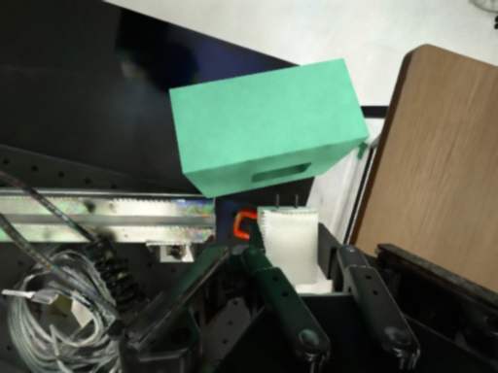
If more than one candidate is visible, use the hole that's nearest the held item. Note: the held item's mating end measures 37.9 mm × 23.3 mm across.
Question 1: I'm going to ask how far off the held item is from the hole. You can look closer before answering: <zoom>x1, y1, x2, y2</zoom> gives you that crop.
<zoom>200, 100, 400, 300</zoom>
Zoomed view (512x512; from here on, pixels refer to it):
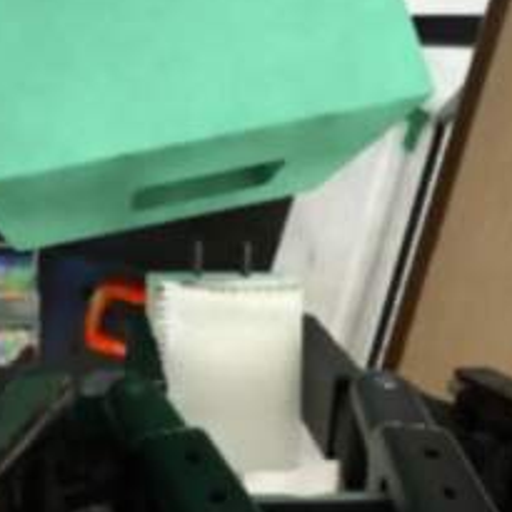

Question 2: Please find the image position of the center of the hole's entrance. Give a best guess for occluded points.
(205, 187)

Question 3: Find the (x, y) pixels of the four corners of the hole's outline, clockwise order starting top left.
(133, 189), (290, 157), (265, 185), (131, 213)

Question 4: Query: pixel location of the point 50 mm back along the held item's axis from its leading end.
(220, 431)

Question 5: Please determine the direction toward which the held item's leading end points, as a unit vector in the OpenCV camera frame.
[0.01, -1.00, 0.00]

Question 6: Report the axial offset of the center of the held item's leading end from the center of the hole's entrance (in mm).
17.3 mm

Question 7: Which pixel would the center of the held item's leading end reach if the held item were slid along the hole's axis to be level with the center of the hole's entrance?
(205, 180)

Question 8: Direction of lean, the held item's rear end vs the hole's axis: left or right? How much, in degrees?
Left, 14 deg

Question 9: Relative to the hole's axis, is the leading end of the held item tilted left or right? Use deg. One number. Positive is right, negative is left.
14

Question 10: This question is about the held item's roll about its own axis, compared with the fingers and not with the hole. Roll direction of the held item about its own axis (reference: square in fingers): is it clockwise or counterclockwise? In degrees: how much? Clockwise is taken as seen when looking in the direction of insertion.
0 deg

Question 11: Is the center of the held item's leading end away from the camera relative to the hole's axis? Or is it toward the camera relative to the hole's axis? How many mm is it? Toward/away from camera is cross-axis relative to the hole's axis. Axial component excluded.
Unclear from this view: probably between 11.0 mm toward and 2.0 mm away. I'd look again from closer, or from another side.

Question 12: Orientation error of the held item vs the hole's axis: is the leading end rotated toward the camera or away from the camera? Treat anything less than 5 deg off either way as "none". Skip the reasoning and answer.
Toward

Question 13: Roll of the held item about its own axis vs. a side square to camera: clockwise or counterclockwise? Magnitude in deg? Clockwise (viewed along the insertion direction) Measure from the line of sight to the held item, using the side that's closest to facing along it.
Clockwise, 12 deg
